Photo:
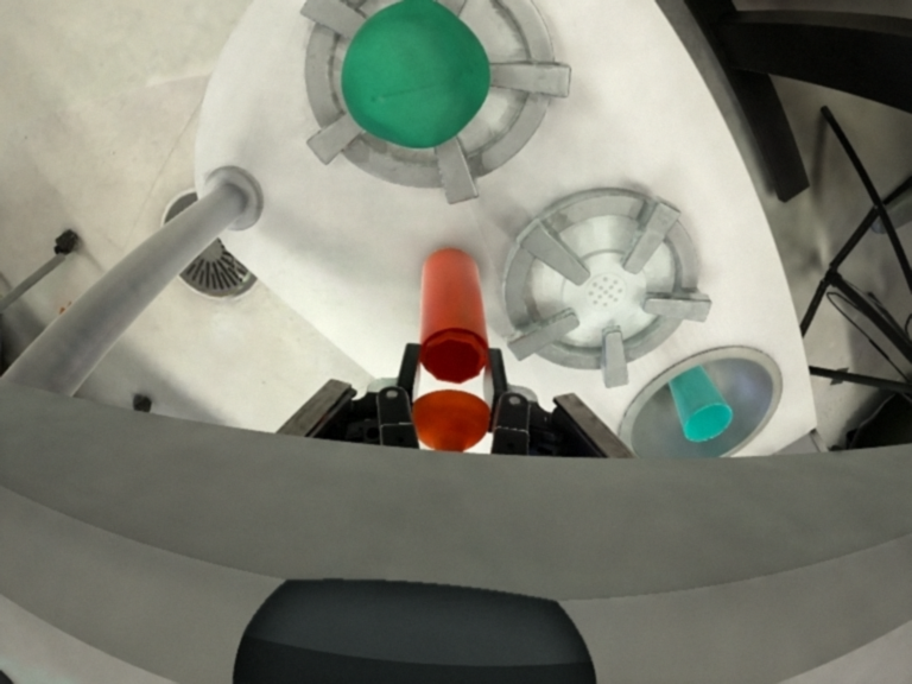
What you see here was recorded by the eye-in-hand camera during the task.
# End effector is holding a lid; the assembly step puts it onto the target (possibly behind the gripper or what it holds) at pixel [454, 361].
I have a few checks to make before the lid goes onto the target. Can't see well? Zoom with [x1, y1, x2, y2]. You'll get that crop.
[350, 290, 560, 500]
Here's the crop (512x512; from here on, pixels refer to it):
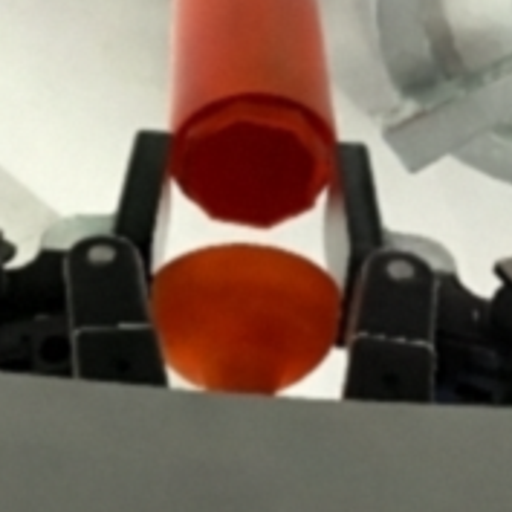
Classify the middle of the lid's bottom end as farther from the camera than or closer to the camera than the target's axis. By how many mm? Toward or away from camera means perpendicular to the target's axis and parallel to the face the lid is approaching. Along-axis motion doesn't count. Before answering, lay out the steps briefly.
Leading end at (243,307), target at (252,174)
Gap along the axis ≈ 32.8 mm
Pushed straight on, it lands at (250,186)
Its miss has a component of 12.2 px farther from the camera
Scale that way ≈ 3.9 px/mm
Offset = 12.2 / 3.9 = 3.1 mm
Answer: Farther, 3.1 mm
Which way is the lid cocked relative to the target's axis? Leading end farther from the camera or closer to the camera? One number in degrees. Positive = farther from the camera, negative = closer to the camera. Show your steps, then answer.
If it were straight, the lid would be seen about 47° from end-on
It's seen about 51° from end-on
Its rear end leans 51 - 47 = 4° farther from the camera, so its leading end points closer to the camera
Answer: -4
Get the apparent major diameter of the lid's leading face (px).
202 px
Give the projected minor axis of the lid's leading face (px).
126 px
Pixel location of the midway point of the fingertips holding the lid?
(248,176)
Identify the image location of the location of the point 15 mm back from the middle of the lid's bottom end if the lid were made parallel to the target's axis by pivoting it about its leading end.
(239,373)
